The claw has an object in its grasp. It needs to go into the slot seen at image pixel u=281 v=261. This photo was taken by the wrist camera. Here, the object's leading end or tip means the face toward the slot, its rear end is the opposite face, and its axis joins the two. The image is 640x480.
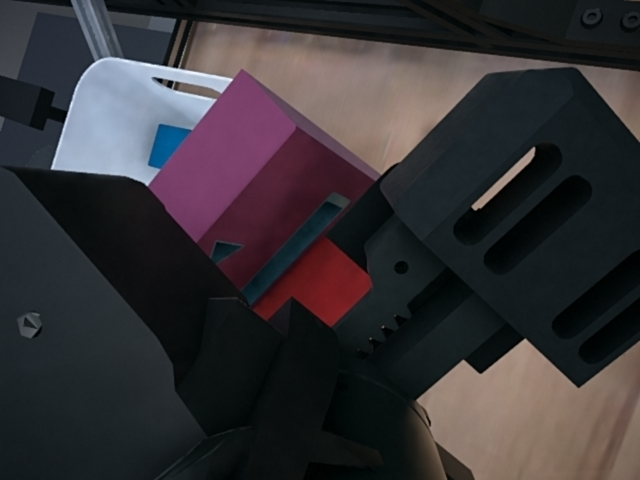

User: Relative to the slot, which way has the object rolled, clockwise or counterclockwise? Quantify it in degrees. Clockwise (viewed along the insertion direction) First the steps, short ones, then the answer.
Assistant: Across its leading end, its midline runs from [250, 320] to [344, 223]
Matched to the slot, that would run from [251, 320] to [344, 223]
So it's rolled about 1° clockwise
=> 1° clockwise

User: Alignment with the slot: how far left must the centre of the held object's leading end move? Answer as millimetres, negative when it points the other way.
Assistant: +1.5

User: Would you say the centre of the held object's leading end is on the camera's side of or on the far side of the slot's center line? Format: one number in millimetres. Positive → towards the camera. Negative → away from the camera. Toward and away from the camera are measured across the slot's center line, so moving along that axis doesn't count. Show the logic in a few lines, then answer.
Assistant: Leading end at [296, 273], slot at [281, 261]
Gap along the axis ≈ 0.3 mm
Pushed straight in, it lands at [295, 273]
Its miss has a component of 18.1 px away from the camera
Scale that way ≈ 0.92 px/mm
Offset = 18.1 / 0.92 = 19.7 mm
=> -19.7

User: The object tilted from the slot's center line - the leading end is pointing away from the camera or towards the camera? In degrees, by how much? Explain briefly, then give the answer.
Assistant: If it were straight, the object would be seen about 69° from end-on
It's seen about 70° from end-on
Its rear end leans 70 - 69 = 1° away from the camera, so its leading end points towards the camera
=> 1° towards

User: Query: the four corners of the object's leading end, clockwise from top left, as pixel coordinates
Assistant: [337, 220], [351, 226], [259, 319], [241, 321]

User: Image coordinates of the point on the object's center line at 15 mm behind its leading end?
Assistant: [317, 299]

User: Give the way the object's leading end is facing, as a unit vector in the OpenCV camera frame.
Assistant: [-0.61, -0.70, 0.37]

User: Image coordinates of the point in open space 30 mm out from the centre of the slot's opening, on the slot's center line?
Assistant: [328, 320]

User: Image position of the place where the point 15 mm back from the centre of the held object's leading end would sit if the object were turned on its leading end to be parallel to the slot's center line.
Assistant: [316, 300]

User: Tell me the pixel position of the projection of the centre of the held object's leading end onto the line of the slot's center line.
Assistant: [281, 261]
